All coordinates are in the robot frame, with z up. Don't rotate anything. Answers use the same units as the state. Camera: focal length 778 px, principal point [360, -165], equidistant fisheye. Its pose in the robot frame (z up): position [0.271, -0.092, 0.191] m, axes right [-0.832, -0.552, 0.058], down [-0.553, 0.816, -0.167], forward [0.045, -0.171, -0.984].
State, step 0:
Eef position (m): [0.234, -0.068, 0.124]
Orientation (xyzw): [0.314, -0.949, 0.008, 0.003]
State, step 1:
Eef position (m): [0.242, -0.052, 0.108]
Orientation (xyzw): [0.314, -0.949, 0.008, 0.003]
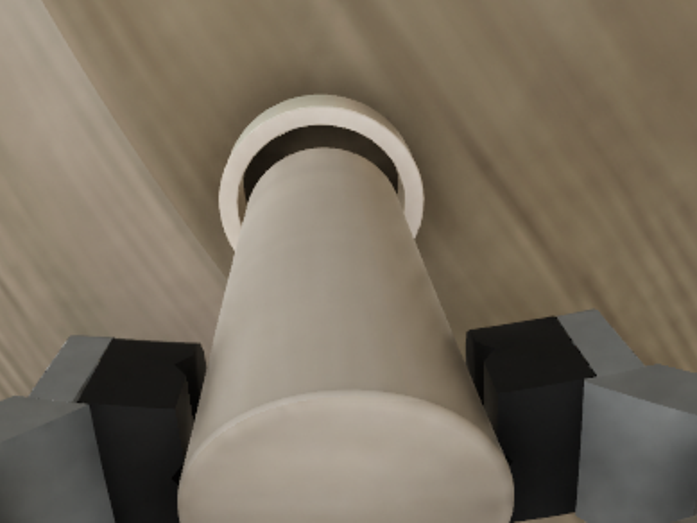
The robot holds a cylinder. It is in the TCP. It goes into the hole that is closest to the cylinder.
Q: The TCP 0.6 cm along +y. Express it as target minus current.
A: [0.000, 0.006, 0.000]
